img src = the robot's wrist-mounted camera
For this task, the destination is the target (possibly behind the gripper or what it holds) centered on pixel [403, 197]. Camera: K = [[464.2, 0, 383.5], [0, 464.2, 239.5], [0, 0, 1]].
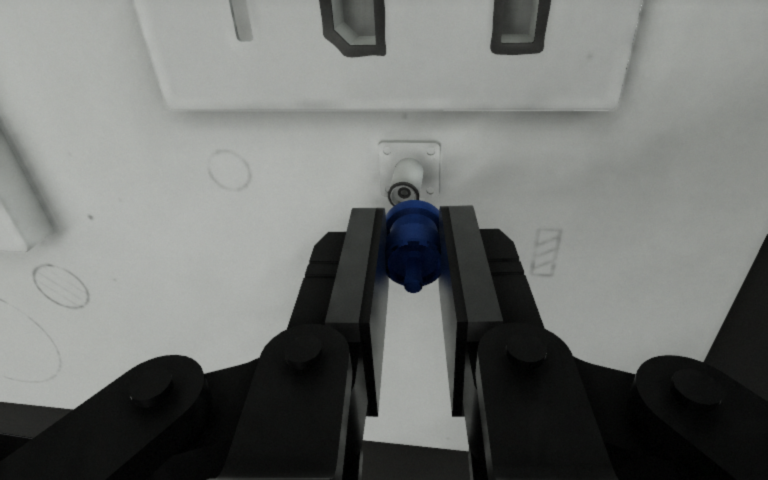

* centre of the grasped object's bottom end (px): [413, 224]
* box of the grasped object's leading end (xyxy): [383, 198, 444, 248]
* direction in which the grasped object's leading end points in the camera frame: [0.05, -0.59, 0.81]
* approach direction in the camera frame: [0.14, -0.56, 0.82]
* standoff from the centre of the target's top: 12.9 mm
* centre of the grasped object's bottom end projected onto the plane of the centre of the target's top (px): [418, 198]
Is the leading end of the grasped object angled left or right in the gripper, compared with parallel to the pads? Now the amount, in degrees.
0.0°
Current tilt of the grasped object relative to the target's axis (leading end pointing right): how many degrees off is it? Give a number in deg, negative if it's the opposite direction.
-5.8
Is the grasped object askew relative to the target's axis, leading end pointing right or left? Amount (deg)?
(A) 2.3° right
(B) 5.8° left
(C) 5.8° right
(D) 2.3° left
B
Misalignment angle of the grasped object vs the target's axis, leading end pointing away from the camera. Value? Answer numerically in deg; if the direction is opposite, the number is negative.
-0.7
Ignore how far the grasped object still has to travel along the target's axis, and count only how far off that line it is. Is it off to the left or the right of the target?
right
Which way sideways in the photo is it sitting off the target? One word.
right
